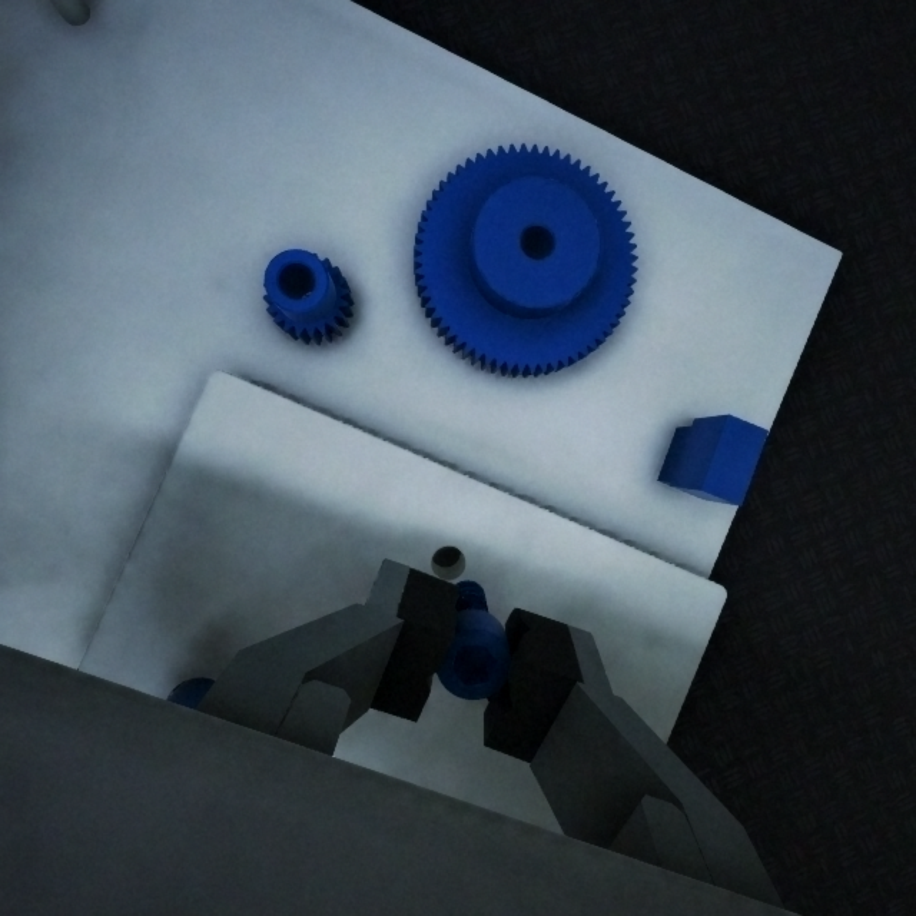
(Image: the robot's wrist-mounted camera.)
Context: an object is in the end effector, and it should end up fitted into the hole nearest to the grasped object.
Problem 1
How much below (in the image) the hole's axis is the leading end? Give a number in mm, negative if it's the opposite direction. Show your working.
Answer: Leading end at [466, 596], hole at [448, 563]
Gap along the axis ≈ 19.2 mm
Pushed straight in, it lands at [459, 574]
Its miss has a component of 11.5 px toward the bottom of the picture
Scale that way ≈ 3.76 px/mm
Offset = 11.5 / 3.76 = 3.1 mm
Answer: 3.1

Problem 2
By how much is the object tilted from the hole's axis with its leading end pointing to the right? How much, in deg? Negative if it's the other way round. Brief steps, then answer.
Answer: Leading end at [466, 596]
20 mm back along its center line: [471, 641]
If it were straight, that would be at [478, 630]
The difference has a component of 6.8 px to the left
At about 5.47 px/mm, that's 6.8 / 5.47 = 1.2 mm
Its rear end leans asin(1.2 / 20) = 3° that way, so its leading end points to the right
Answer: 3

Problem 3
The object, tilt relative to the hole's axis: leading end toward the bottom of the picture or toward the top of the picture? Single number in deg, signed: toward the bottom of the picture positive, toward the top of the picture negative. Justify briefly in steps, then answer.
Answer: Leading end at [466, 596]
20 mm back along its center line: [471, 641]
If it were straight, that would be at [478, 630]
The difference has a component of 11.1 px toward the bottom of the picture
At about 5.48 px/mm, that's 11.1 / 5.48 = 2.0 mm
Its rear end leans asin(2.0 / 20) = 6° that way, so its leading end points toward the top of the picture
Answer: -6

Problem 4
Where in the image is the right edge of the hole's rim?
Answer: [465, 562]

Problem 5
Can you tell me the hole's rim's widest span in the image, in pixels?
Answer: 34

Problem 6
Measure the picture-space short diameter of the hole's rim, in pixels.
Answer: 33

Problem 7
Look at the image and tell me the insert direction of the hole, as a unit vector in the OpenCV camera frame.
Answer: [-0.09, -0.01, 1.00]

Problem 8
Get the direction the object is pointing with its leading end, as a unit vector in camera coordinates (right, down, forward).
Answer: [-0.02, -0.11, 0.99]

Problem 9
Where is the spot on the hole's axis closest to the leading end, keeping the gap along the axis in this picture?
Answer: [454, 583]
